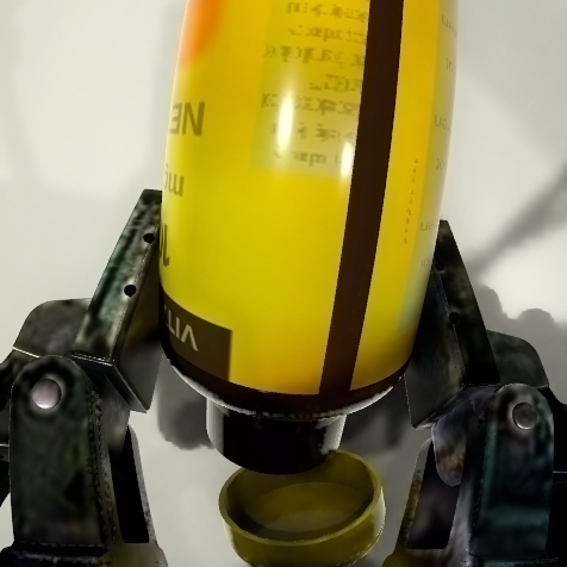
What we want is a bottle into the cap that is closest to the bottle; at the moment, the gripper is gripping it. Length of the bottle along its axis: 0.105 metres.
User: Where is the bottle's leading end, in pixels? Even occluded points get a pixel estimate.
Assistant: (274, 426)
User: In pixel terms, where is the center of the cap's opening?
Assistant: (298, 489)
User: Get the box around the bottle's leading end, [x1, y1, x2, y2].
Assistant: [206, 389, 340, 474]
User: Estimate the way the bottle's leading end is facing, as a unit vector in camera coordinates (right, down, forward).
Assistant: [-0.11, 0.99, 0.10]
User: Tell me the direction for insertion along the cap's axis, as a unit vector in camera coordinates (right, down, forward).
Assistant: [0.14, 0.99, -0.08]
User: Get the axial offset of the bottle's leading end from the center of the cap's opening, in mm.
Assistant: 20 mm
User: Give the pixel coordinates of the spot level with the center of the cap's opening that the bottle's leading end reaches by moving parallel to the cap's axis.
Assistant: (287, 488)
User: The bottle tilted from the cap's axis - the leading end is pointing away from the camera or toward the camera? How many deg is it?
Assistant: away, 13°
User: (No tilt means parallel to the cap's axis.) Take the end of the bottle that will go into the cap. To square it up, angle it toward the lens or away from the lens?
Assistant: Toward the lens
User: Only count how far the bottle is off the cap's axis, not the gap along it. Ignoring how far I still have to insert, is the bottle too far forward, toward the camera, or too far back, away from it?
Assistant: It's too far back.
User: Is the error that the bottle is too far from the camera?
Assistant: Yes
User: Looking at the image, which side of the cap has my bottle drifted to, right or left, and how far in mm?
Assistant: Left, 3 mm
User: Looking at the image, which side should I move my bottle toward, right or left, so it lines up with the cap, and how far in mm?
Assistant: Right, 3 mm
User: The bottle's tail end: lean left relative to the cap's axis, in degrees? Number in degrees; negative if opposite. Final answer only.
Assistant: -13
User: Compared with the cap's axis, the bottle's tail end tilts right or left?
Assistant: right
